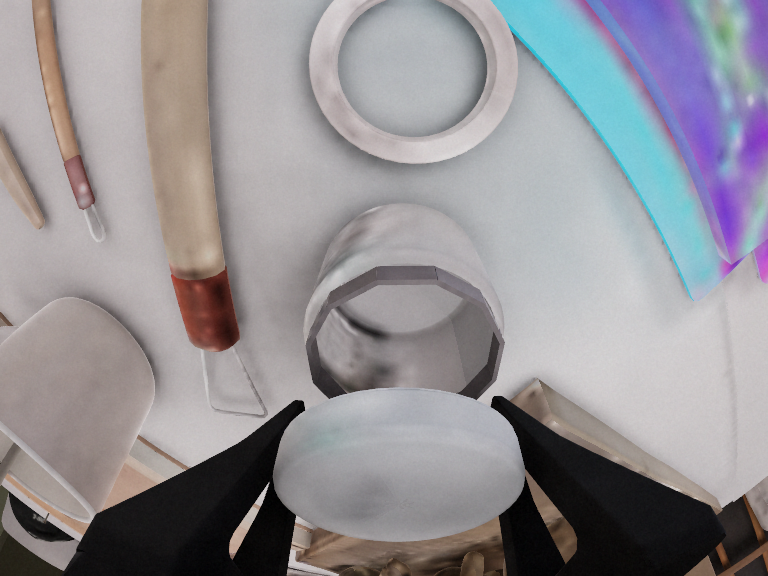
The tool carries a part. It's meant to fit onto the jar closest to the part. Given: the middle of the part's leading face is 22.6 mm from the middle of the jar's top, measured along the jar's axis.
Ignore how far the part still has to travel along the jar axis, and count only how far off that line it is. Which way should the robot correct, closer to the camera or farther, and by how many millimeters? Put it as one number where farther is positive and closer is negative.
-15.0 mm
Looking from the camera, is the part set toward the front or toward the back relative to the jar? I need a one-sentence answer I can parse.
It is set toward the back.
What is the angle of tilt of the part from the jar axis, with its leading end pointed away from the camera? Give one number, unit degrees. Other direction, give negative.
-1
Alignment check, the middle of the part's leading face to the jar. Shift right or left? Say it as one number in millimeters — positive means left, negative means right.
-2.4
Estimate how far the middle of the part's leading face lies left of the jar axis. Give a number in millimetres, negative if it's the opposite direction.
2.4
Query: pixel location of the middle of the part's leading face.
(399,466)
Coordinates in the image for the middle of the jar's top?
(405,365)
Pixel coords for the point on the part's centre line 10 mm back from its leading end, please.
(399,501)
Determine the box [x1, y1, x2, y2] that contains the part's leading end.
[280, 387, 517, 513]
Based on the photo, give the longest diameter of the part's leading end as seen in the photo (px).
237
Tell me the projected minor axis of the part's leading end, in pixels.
125
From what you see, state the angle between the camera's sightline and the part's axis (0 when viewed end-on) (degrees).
59
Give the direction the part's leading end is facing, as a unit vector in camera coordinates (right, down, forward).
[0.02, -0.52, 0.86]
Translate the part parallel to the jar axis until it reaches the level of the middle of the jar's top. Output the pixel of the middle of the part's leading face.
(398,402)
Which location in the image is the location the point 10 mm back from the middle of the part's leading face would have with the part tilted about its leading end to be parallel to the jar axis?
(399,500)
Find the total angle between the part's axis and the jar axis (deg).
1
